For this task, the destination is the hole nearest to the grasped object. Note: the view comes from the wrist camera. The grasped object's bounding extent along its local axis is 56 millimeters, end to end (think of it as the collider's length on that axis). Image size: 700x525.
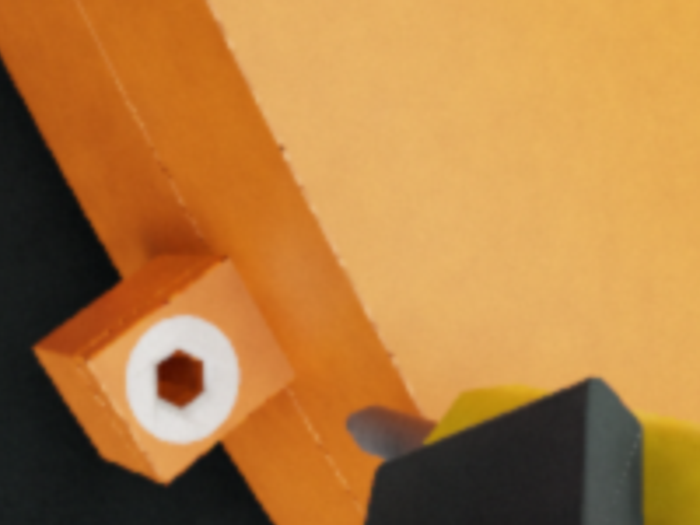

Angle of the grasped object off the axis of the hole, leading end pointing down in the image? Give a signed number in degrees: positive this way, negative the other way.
-3
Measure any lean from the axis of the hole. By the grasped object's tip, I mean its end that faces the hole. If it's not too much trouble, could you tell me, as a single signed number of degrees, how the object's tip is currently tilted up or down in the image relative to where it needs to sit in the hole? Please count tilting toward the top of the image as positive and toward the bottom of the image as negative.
+3°
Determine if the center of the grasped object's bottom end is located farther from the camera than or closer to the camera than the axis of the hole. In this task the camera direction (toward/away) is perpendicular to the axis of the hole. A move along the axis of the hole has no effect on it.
Farther
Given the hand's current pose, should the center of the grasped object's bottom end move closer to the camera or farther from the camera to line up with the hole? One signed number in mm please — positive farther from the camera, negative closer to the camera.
-6.6
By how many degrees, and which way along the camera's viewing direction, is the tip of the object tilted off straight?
2° away from the camera
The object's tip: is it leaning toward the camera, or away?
away
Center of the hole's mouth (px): (183, 379)
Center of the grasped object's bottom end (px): (354, 422)
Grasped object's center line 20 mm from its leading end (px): (469, 460)
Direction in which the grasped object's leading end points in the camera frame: [-0.68, -0.07, 0.73]
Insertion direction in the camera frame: [-0.72, -0.02, 0.70]
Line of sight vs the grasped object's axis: 32 degrees
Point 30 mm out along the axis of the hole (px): (313, 409)
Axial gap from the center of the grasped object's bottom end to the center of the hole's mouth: 27.7 mm
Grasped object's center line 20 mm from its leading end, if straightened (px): (477, 449)
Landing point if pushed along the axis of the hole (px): (230, 394)
